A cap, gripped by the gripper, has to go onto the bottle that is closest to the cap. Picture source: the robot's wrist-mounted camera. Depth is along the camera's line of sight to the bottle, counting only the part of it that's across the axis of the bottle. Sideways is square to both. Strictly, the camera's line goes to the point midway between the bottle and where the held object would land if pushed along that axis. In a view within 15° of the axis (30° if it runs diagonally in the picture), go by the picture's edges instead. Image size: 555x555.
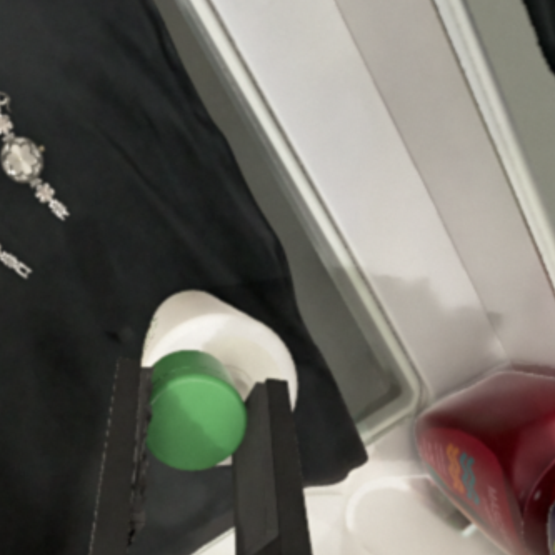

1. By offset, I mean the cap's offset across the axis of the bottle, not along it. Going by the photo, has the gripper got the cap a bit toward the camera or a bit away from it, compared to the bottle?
A bit toward the camera, 14.5 mm.
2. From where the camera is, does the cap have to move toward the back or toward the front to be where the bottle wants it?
back
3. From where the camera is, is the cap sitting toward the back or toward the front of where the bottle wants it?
front
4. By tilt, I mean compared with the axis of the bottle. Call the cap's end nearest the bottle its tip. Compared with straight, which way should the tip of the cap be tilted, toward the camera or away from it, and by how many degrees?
Away from the camera, 8°
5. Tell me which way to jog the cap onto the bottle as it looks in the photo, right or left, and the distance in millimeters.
Right, 11.4 millimeters
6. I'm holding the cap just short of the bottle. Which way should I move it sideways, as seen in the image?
Right.
